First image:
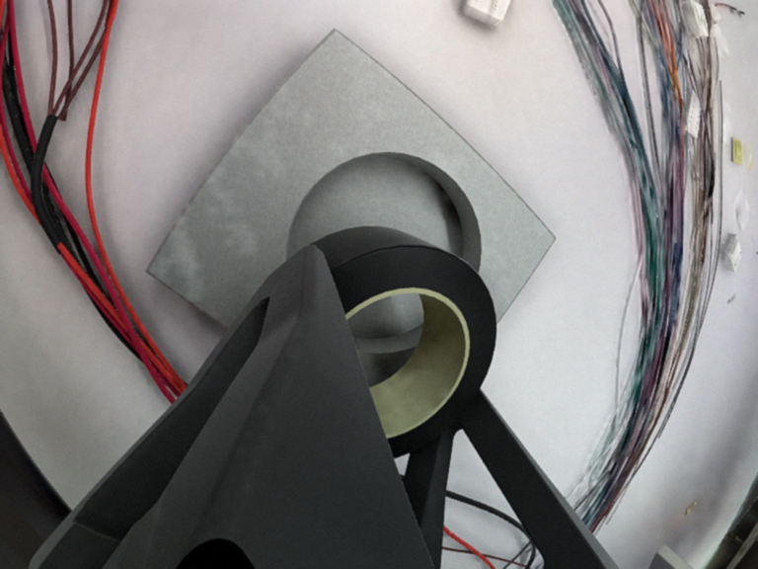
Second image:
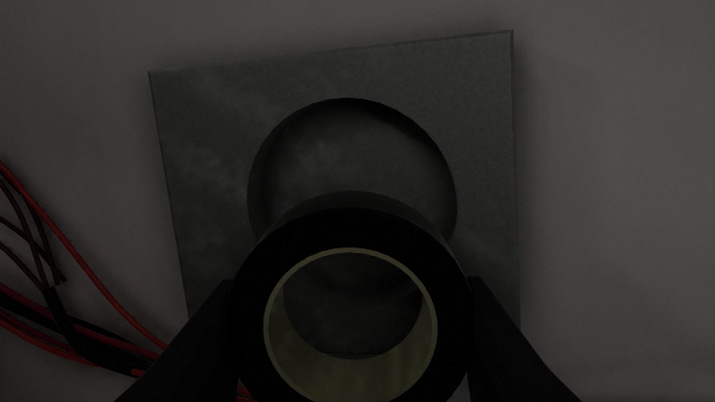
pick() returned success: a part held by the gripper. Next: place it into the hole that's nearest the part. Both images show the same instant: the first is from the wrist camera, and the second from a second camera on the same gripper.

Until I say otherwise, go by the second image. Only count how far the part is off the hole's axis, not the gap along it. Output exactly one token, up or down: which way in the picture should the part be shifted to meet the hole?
up
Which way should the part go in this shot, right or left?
It should go left.
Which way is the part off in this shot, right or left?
It's off to the right.
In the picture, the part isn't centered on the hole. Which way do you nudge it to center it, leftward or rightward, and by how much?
Leftward, 4.3 mm
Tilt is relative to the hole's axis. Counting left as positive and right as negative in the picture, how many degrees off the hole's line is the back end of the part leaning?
-11.0°
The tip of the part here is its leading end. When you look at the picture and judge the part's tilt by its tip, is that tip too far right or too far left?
The tip is too far left.
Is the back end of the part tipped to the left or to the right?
right
